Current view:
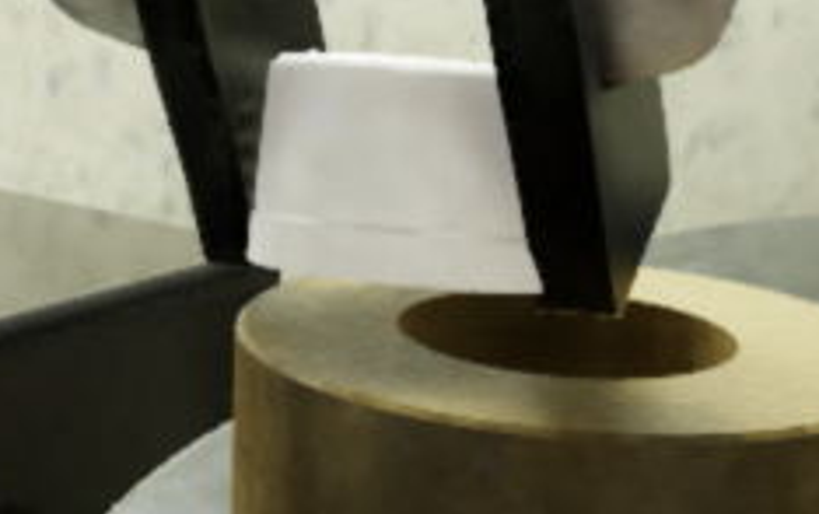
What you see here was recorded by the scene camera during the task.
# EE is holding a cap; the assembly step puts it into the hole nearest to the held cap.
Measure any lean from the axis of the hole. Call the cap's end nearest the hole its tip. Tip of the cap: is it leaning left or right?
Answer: Left.
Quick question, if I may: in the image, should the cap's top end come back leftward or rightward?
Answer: It should come back 2° leftward.
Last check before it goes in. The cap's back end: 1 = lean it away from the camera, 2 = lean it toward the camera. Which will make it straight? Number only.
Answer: 2
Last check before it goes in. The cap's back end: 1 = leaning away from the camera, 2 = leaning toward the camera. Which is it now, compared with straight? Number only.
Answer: 1
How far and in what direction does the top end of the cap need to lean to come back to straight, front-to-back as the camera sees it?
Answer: 10° toward the camera
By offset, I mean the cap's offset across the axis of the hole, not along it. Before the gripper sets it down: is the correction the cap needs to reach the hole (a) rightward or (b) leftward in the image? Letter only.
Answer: a
